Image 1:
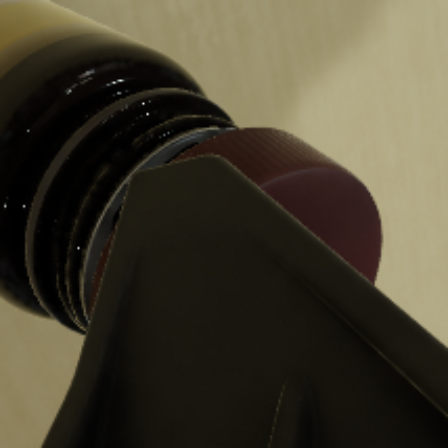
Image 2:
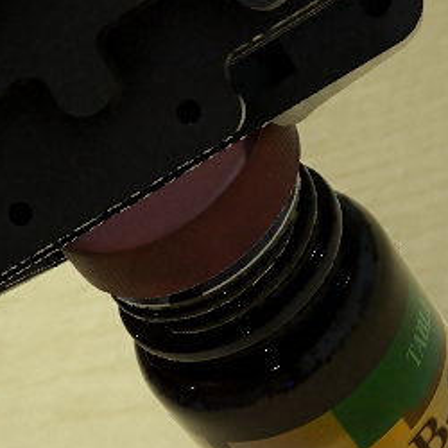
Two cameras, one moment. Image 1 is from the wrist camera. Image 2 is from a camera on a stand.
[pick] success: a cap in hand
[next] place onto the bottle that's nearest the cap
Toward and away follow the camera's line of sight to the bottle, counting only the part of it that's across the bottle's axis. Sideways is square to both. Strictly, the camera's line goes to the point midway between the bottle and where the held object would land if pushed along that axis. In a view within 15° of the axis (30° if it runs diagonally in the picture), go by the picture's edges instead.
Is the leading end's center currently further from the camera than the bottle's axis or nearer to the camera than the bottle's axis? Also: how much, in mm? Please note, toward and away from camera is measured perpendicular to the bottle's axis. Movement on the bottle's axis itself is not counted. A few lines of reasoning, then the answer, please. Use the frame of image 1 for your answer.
Image 1: leading end at [217, 263], bottle at [193, 250]
Image 2: leading end at [181, 189], bottle at [192, 211]
Let g be the gap along the axis, d the offset away from image 1's camera, and s the offset downward in image 1
s ≈ -0.4 mm
In image 1 it looks 3.7 mm out along the axis: 0.76 g + 0.65 d = 3.7
In image 2 it looks 0.6 mm across the axis (right is positive): 0.99 d - 0.11 s = 0.6
Solving: g = 4.4 mm, d = 0.6 mm
=> Further, 0.6 mm
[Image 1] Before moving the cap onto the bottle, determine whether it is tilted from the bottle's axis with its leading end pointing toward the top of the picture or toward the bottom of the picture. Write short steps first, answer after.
Leading end at [217, 263]
10 mm back along its center line: [264, 301]
If it were straight, that would be at [268, 297]
The difference has a component of 5.6 px toward the bottom of the picture
At about 7.78 px/mm, that's 5.6 / 7.78 = 0.7 mm
Its rear end leans asin(0.7 / 10) = 4° that way, so its leading end points toward the top of the picture
=> Up
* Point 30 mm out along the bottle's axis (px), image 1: [357, 362]
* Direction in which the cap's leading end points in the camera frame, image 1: [-0.55, -0.41, 0.73]
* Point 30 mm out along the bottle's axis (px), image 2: [94, 80]
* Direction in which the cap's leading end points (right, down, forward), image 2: [0.47, 0.56, 0.68]
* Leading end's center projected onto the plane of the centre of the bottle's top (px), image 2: [195, 207]
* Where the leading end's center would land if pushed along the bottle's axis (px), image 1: [197, 249]
